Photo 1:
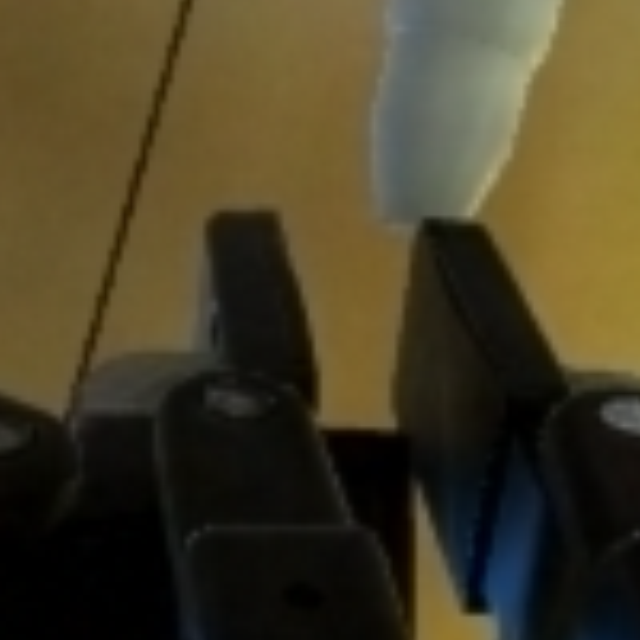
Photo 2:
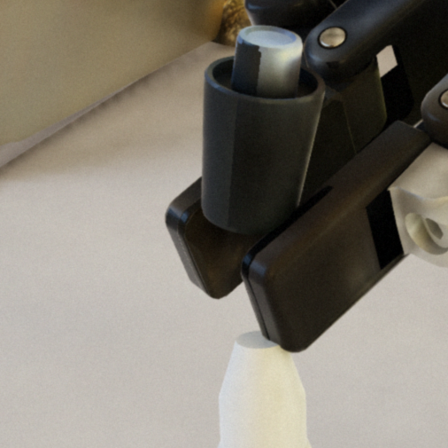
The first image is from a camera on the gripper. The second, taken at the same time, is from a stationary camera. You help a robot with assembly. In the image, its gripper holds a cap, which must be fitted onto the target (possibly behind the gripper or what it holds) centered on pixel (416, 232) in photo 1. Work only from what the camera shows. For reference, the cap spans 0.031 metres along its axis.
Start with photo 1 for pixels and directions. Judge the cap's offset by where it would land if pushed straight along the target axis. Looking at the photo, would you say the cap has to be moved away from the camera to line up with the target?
Yes
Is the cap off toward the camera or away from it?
toward
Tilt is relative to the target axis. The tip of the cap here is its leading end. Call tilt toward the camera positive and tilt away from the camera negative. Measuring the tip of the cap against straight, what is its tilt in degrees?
+2.0°
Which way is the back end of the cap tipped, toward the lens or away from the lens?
Away from the lens
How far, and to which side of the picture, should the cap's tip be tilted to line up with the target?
12.0° to the right
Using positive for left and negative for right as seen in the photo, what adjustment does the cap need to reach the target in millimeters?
-2.7 mm
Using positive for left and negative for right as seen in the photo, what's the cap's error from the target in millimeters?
+2.7 mm
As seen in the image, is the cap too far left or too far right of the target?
Too far left
